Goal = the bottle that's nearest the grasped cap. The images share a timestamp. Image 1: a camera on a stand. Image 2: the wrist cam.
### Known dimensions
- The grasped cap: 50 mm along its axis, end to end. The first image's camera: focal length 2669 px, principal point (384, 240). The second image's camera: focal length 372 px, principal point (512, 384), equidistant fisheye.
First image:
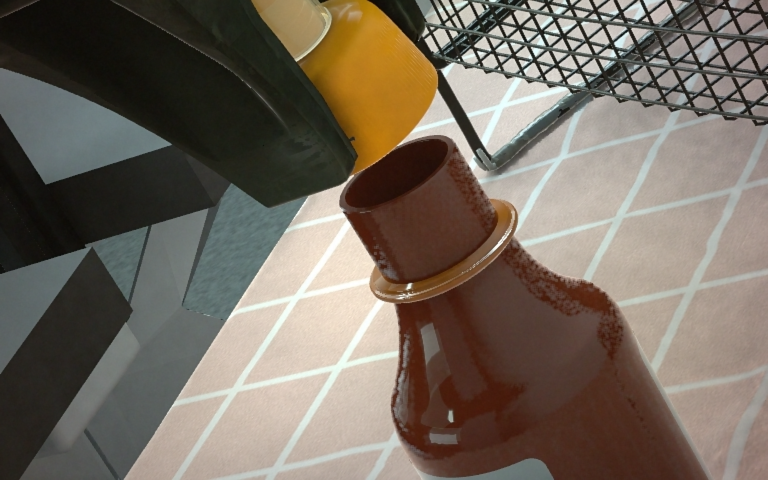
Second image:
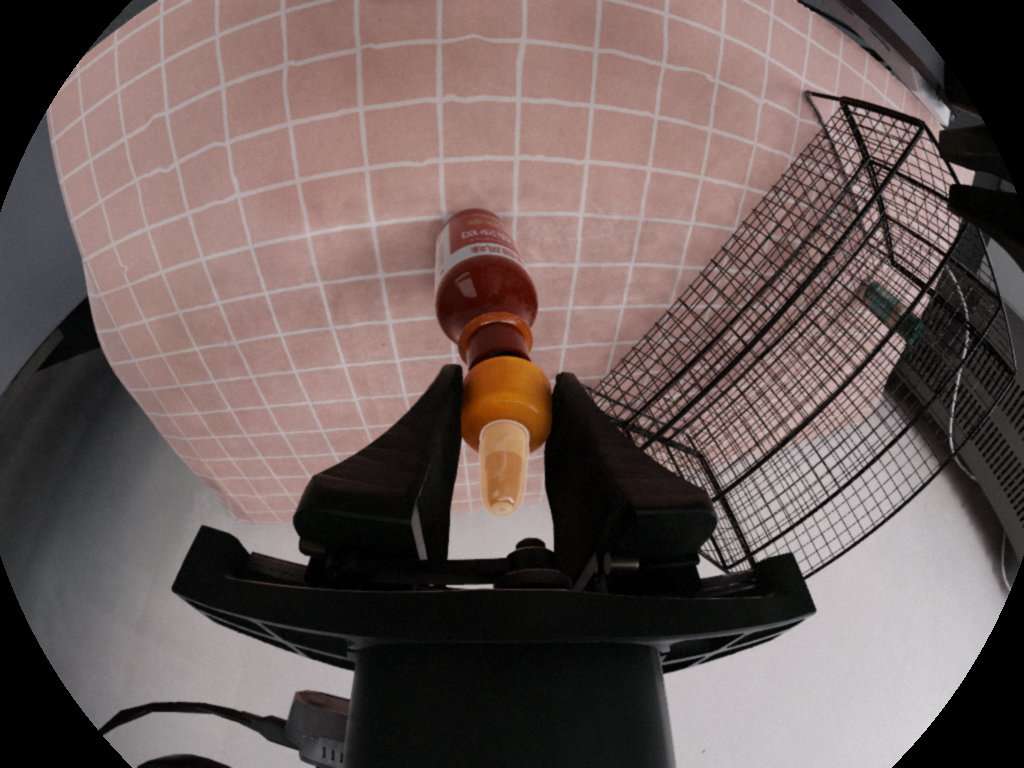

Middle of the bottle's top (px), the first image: (396, 172)
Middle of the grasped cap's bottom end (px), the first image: (367, 123)
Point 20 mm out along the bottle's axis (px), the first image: (345, 85)
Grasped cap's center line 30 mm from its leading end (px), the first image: (272, 6)
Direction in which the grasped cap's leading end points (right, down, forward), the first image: [0.57, 0.68, 0.46]
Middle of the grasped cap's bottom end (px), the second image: (506, 392)
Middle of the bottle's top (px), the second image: (500, 372)
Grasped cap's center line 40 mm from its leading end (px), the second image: (505, 484)
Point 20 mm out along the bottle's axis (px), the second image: (508, 410)
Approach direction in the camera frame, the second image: [-0.16, -0.67, 0.73]
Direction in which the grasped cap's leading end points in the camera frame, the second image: [-0.01, -0.62, 0.78]
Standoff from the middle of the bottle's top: 11 mm
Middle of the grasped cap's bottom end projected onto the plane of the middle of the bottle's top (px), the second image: (501, 372)
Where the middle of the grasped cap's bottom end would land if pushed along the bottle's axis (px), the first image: (396, 171)
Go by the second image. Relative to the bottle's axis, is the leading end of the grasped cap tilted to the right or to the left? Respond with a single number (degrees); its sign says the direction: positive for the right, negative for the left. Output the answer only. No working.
+8.2
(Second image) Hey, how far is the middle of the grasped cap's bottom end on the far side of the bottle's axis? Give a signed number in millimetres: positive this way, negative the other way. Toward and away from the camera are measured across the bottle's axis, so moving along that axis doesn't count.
0
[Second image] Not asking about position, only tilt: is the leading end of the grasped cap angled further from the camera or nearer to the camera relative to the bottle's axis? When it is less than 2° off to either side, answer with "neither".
Further
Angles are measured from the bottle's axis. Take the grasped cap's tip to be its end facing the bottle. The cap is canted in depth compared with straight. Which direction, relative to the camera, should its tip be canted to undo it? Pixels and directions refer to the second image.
Toward the camera
